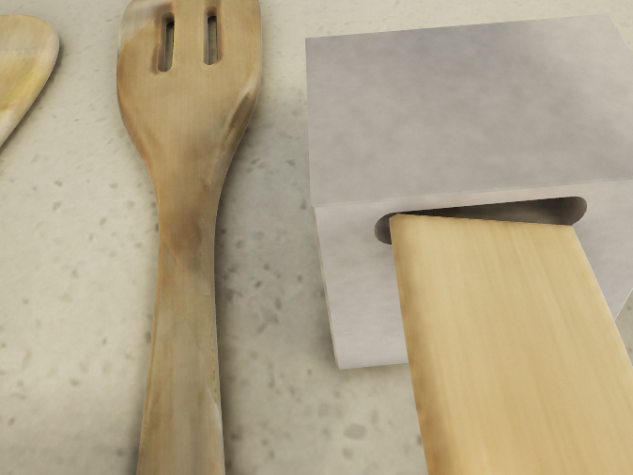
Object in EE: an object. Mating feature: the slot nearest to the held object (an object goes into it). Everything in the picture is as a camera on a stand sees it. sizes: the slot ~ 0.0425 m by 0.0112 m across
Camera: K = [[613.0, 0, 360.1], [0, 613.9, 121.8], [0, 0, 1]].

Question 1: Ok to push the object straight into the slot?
Not yet. Tilt the object's tail end 2° left and 8° away from the camera, pivoting on its leading end. Twist it 13° counterclockwise, as seen from its tail end. Then guide it straight in.
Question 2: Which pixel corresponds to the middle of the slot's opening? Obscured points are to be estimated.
[480, 221]
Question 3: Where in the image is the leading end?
[482, 224]
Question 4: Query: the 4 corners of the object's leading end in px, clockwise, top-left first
[392, 207], [575, 221], [565, 239], [386, 227]
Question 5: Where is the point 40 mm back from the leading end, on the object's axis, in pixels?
[546, 426]
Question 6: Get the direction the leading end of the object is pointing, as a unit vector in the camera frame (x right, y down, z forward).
[-0.08, -0.61, 0.79]
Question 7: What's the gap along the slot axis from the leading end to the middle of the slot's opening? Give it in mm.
0.7 mm
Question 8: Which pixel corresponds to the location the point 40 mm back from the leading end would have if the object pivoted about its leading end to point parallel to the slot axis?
[539, 443]
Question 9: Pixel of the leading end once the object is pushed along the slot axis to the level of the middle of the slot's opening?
[481, 221]
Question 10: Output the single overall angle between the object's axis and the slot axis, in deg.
9°
